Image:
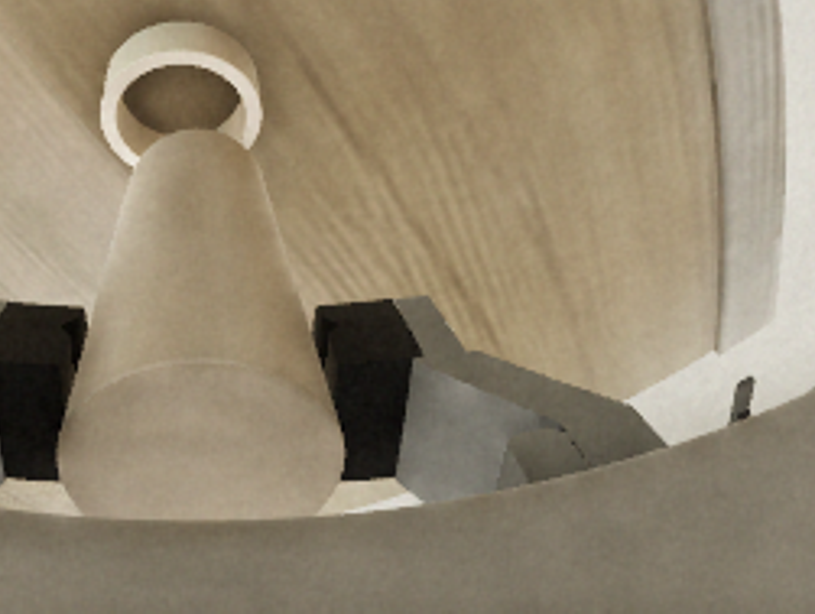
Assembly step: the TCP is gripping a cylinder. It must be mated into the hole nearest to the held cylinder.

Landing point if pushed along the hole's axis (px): (195,117)
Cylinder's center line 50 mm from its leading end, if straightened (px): (197,392)
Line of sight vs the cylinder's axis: 20.1 deg
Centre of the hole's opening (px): (180,119)
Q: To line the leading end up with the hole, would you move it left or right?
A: Left
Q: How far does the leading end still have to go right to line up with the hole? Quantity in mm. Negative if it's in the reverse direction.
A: -3.7
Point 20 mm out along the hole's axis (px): (179,172)
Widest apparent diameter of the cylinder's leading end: 136 px
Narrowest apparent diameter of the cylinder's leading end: 125 px
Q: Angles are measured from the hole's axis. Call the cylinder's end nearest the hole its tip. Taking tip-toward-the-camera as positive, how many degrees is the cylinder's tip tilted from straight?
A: -23.0 degrees
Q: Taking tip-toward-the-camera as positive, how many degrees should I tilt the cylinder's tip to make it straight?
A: 23.0 degrees
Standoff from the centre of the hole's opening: 27.6 mm
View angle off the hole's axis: 37.1 deg
